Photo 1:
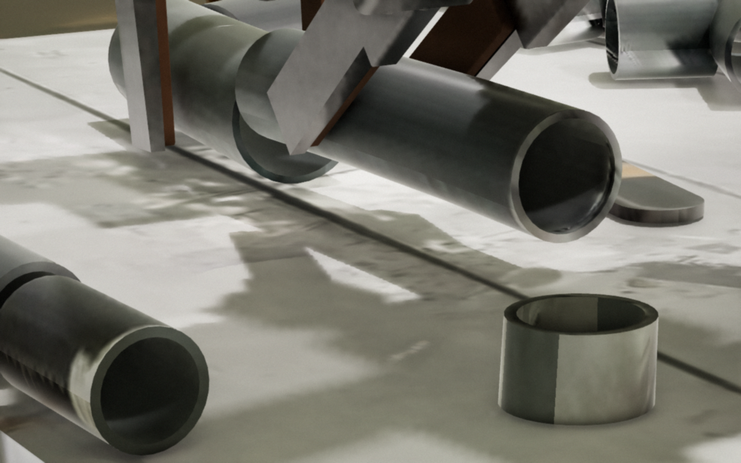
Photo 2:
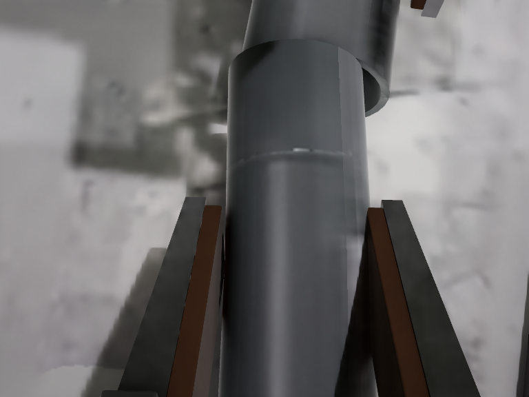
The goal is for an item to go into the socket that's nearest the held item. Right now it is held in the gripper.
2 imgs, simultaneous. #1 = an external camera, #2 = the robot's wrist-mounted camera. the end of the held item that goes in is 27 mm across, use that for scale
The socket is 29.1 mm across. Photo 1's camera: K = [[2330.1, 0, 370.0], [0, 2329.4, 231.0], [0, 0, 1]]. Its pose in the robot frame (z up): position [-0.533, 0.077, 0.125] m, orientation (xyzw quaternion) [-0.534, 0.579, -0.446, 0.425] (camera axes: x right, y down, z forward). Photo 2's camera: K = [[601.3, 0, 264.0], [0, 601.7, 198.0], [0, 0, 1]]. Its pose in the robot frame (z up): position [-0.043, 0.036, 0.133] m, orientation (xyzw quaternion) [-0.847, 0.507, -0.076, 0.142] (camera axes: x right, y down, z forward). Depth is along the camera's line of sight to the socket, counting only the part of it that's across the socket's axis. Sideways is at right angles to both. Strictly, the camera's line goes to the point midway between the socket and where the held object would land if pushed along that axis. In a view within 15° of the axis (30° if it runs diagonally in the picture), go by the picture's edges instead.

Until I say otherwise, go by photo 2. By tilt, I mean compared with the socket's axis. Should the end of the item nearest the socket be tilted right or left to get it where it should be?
right
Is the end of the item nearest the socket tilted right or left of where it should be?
left
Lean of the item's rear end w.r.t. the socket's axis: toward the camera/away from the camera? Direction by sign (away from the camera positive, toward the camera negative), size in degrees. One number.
-1
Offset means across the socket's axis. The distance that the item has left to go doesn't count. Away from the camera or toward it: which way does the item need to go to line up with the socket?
away
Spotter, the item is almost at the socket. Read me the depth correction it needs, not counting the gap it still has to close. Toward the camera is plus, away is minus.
-9 mm
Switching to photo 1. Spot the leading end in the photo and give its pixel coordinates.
[285, 84]
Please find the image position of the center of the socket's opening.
[295, 116]
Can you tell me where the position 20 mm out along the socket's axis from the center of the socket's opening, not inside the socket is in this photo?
[326, 132]
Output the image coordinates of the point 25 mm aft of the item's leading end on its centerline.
[337, 101]
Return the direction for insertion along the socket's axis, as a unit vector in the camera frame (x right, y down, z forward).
[-0.39, -0.23, 0.89]
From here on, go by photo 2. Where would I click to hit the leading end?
[295, 75]
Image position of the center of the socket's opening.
[312, 86]
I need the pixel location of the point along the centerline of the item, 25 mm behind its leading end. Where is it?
[293, 193]
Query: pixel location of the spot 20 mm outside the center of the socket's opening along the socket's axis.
[298, 172]
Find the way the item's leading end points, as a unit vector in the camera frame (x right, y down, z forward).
[0.03, -0.95, 0.31]
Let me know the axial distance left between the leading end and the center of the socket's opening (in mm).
3
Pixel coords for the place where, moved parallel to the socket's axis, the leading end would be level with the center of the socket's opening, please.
[297, 63]
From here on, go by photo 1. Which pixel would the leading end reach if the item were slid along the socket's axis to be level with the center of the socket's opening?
[280, 82]
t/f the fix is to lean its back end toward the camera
true
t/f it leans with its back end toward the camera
false
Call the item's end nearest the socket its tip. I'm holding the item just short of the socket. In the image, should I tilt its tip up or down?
Up
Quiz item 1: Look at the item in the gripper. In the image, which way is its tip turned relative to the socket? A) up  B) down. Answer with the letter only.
B
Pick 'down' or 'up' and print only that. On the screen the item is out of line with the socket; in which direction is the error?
up
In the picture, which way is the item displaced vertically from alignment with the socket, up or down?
Up
